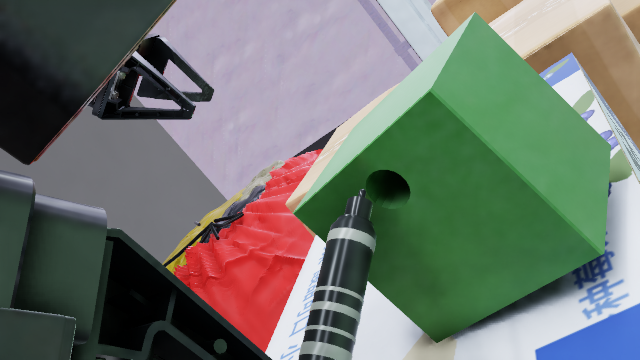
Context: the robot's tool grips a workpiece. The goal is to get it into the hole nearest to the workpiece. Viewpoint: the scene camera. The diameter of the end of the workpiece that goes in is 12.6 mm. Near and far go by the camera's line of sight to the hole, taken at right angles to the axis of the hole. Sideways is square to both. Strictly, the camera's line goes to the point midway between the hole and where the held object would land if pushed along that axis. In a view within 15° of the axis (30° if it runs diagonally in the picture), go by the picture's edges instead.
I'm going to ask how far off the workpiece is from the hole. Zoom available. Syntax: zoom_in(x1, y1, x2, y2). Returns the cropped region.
zoom_in(230, 110, 480, 360)
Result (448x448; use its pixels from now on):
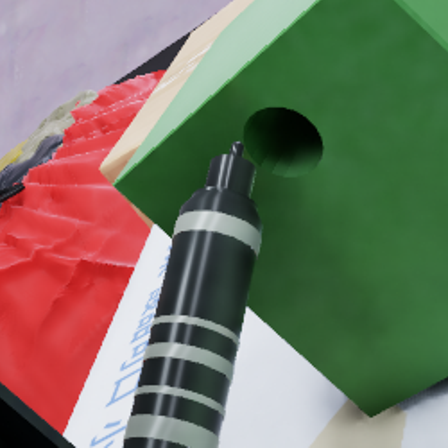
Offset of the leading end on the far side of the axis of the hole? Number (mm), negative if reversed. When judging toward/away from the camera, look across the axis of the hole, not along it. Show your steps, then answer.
Leading end at (238, 142), hole at (282, 142)
Gap along the axis ≈ 9.3 mm
Pushed straight in, it lands at (257, 110)
Its miss has a component of 15.2 px to the near side
Scale that way ≈ 5.02 px/mm
Offset = 15.2 / 5.02 = 3.0 mm
Final answer: -3.0
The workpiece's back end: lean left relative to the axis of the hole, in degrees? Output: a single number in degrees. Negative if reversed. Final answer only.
-15
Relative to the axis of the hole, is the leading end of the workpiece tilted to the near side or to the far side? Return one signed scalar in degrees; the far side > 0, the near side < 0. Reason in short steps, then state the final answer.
If it were straight, the workpiece would be seen about 39° from end-on
It's seen about 62° from end-on
Its back end leans 62 - 39 = 23° to the far side, so its leading end points to the near side
Final answer: -23
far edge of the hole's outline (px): (266, 170)
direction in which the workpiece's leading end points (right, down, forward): [0.22, -0.85, 0.47]
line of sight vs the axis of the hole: 38 degrees
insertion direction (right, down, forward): [0.37, -0.53, 0.77]
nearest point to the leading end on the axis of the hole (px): (265, 174)
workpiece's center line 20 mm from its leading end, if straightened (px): (192, 219)
